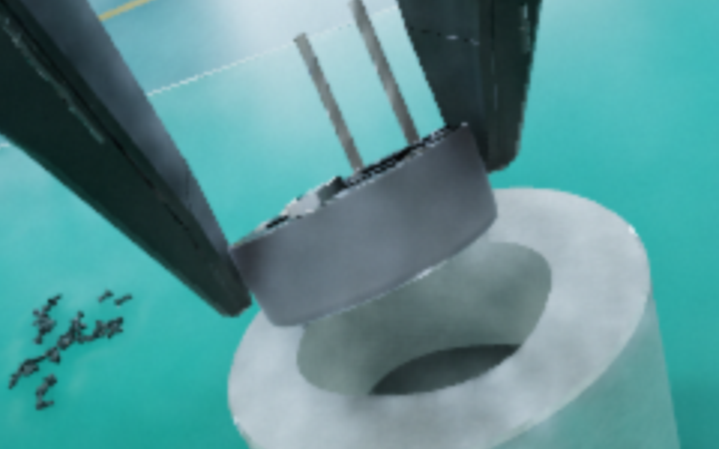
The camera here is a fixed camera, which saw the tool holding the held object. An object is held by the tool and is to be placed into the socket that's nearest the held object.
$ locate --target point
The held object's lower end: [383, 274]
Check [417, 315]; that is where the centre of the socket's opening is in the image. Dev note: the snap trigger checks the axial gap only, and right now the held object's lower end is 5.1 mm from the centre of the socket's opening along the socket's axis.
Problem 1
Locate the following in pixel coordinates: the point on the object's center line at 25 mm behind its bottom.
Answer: [280, 51]
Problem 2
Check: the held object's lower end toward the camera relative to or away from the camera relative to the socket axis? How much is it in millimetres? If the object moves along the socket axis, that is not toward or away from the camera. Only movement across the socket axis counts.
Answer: Away, 2.4 mm
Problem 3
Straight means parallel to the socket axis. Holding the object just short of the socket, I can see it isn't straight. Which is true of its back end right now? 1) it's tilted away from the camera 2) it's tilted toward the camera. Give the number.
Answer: 1
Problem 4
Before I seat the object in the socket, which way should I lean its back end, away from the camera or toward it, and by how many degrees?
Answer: Toward the camera, by 22.6 degrees.
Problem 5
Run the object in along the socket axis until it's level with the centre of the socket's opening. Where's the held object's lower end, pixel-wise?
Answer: [397, 310]
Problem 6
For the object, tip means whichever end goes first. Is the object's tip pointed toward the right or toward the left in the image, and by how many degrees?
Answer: Toward the right, 3.0°
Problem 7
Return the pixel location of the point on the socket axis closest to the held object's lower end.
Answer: [403, 278]
